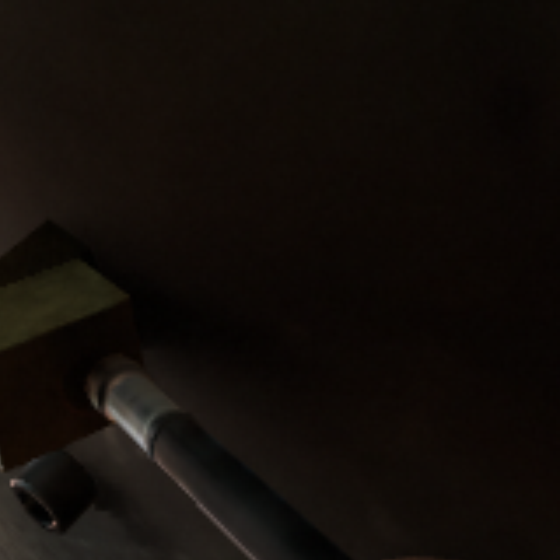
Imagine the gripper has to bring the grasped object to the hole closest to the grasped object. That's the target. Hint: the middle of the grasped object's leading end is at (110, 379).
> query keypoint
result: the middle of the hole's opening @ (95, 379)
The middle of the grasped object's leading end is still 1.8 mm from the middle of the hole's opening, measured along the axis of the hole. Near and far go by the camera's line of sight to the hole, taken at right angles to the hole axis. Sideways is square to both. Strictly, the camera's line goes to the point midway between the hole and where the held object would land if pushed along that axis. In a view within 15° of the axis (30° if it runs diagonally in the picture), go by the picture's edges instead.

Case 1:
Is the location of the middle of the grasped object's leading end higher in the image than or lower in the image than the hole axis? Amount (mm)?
2.4 mm higher
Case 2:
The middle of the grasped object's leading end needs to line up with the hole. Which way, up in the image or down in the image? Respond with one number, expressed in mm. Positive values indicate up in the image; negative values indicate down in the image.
-2.4
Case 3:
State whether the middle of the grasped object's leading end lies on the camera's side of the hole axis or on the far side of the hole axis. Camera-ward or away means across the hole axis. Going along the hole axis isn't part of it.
Far side
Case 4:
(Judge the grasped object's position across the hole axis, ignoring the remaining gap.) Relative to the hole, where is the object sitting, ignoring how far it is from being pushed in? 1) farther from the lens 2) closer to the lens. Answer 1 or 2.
1
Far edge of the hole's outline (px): (115, 399)
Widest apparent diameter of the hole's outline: 70 px
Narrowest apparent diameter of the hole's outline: 57 px
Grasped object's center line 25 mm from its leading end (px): (162, 428)
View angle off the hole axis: 35°
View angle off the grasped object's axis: 36°
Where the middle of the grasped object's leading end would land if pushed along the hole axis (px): (106, 376)
